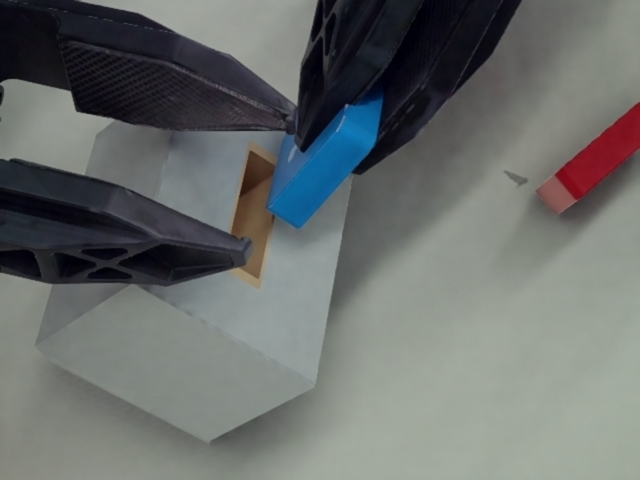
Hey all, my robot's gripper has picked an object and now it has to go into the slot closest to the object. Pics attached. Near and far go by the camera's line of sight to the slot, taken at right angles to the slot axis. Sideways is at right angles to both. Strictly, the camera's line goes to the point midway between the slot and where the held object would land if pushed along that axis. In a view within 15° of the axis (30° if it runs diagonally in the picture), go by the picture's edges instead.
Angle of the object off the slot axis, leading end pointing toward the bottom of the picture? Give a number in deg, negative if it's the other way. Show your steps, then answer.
Leading end at [289, 184]
30 mm back along its center line: [361, 101]
If it were straight, that would be at [370, 131]
The difference has a component of 30.1 px toward the top of the picture
At about 4.37 px/mm, that's 30.1 / 4.37 = 6.9 mm
Its tail end leans asin(6.9 / 30) = 13° that way, so its leading end points toward the bottom of the picture
Answer: 13
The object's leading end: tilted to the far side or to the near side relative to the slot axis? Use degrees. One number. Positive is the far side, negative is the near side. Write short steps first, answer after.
If it were straight, the object would be seen about 47° from end-on
It's seen about 57° from end-on
Its tail end leans 57 - 47 = 10° to the far side, so its leading end points to the near side
Answer: -10
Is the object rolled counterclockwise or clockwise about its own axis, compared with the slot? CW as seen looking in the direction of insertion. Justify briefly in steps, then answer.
Across its leading end, its midline runs from [273, 173] to [304, 194]
Matched to the slot, that would run from [272, 175] to [305, 192]
So it's rolled about 9° clockwise
Answer: Clockwise
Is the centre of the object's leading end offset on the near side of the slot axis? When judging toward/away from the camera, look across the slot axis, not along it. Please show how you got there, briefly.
Leading end at [289, 184], slot at [254, 213]
Gap along the axis ≈ 3.9 mm
Pushed straight in, it lands at [278, 190]
Its miss has a component of 33.2 px to the far side
Scale that way ≈ 2.89 px/mm
Offset = 33.2 / 2.89 = 11.5 mm
Answer: No
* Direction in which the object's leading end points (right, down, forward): [-0.57, 0.61, 0.55]
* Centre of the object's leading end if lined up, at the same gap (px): [264, 206]
